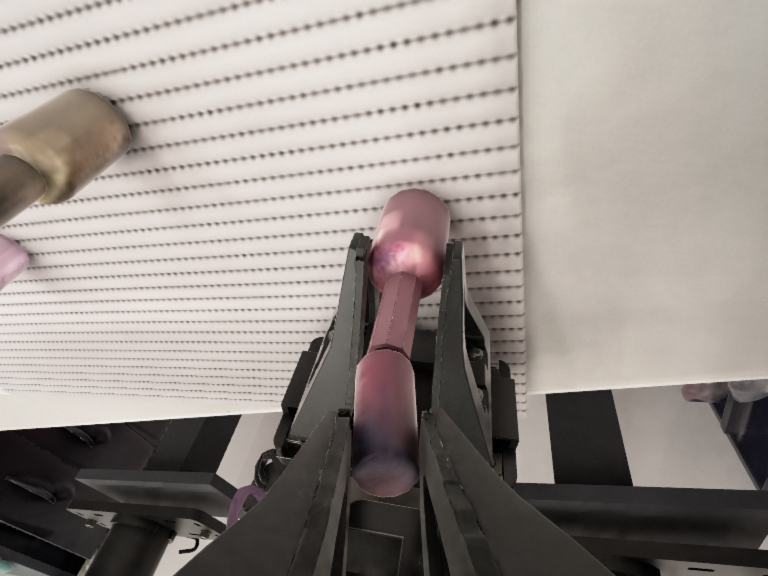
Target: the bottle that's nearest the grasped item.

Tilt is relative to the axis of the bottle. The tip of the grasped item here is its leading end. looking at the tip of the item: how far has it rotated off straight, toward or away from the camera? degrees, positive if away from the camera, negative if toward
+18.9°
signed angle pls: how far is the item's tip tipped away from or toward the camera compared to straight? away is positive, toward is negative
+18.9°
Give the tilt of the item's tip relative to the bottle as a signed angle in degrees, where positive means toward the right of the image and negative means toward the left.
-7.7°
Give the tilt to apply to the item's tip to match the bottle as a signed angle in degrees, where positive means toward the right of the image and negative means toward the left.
+7.7°
